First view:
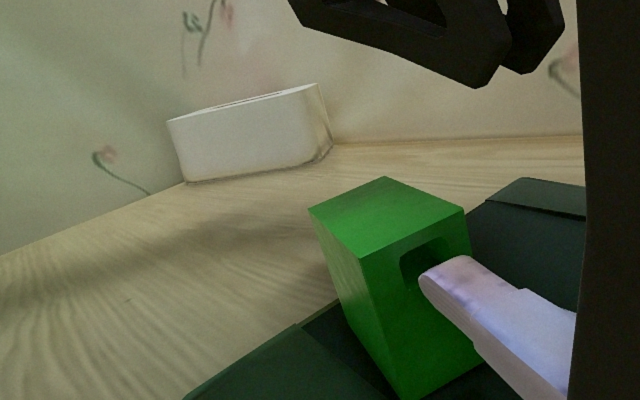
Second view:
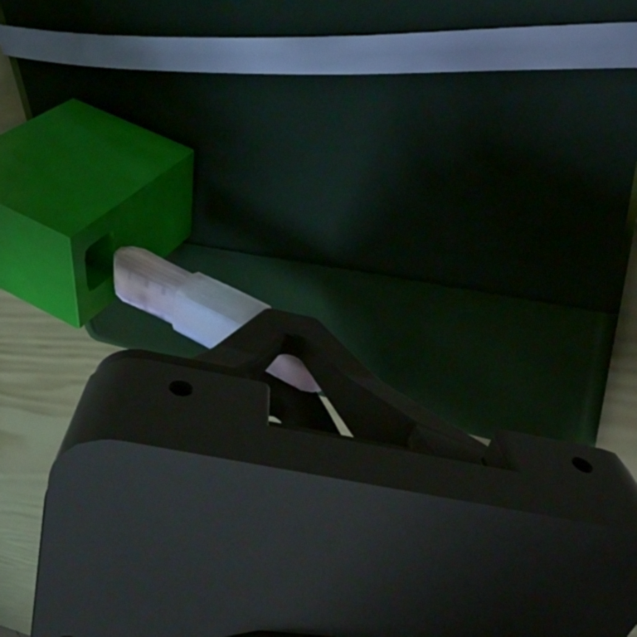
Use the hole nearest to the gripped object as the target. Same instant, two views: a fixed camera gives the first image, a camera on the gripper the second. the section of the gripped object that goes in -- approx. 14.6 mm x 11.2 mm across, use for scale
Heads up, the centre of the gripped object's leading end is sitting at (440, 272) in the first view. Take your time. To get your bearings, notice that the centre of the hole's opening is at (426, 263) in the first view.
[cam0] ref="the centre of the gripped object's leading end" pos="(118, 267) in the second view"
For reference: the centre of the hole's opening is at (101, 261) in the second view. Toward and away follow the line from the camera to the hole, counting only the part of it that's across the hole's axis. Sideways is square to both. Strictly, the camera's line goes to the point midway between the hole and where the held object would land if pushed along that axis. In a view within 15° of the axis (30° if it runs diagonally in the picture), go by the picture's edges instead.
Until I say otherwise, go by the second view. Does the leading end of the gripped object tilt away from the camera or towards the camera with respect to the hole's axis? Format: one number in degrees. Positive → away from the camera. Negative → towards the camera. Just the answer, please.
-2
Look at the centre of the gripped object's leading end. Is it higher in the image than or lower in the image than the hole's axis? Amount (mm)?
Higher, 0.6 mm
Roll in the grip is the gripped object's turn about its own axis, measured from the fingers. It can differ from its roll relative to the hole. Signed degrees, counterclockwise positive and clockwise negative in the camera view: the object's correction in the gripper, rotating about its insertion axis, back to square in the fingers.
-14°
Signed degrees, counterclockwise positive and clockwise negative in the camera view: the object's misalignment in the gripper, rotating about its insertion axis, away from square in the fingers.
14°
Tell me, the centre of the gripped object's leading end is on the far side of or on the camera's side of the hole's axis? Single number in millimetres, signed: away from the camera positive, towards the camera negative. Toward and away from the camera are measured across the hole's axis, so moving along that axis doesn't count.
0.0
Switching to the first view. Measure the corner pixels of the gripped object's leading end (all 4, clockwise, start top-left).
(415, 271), (459, 250), (463, 274), (420, 294)
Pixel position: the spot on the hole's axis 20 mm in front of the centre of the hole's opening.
(478, 300)
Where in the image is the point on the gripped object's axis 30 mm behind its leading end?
(537, 348)
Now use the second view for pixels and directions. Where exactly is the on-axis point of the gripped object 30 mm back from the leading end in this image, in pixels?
(214, 314)
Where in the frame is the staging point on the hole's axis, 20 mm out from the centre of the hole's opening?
(162, 291)
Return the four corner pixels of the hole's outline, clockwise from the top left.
(83, 250), (114, 228), (116, 271), (88, 294)
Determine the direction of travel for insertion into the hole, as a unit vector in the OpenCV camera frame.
[-0.88, -0.41, 0.23]
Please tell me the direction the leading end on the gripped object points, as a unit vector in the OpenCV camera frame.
[-0.89, -0.42, 0.19]
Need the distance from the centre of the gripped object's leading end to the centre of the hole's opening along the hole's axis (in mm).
5.4 mm
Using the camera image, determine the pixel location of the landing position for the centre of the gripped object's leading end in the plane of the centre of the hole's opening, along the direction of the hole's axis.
(102, 259)
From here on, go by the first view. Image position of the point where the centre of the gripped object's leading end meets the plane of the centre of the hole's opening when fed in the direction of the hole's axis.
(427, 264)
